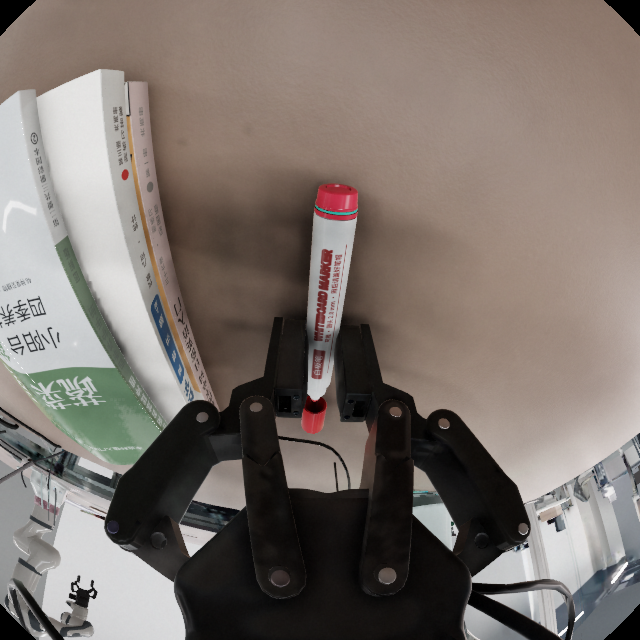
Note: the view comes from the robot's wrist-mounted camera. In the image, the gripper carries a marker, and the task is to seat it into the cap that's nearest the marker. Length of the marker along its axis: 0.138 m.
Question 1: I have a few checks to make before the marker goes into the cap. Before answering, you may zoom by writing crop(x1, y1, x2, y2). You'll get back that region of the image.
crop(270, 340, 370, 440)
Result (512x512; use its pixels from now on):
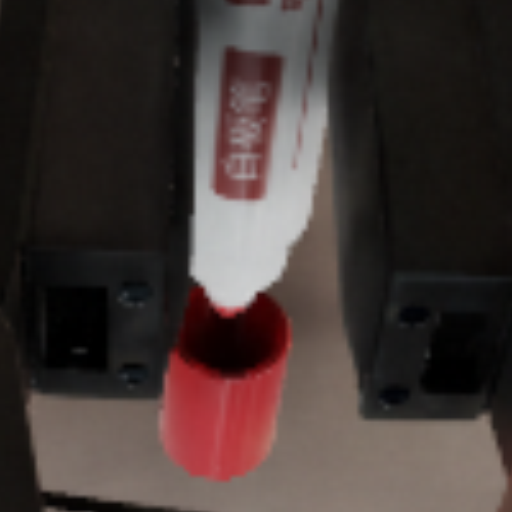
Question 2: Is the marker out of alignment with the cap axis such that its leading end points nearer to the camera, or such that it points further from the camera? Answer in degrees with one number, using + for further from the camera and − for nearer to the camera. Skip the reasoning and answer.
1.1
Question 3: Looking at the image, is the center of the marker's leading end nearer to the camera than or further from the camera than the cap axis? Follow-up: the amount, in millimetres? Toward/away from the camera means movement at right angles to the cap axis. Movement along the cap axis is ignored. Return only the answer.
nearer, 1 mm
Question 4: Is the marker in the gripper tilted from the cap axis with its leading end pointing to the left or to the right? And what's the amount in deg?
left, 0.1 degrees
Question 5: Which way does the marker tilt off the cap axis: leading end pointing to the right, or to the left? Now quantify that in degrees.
left, 0.1 degrees
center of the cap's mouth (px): (228, 328)
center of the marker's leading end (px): (227, 311)
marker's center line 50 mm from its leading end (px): (257, 58)
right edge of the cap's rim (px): (280, 334)
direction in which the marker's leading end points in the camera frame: [-0.08, 0.74, 0.67]
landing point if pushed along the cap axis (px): (225, 332)
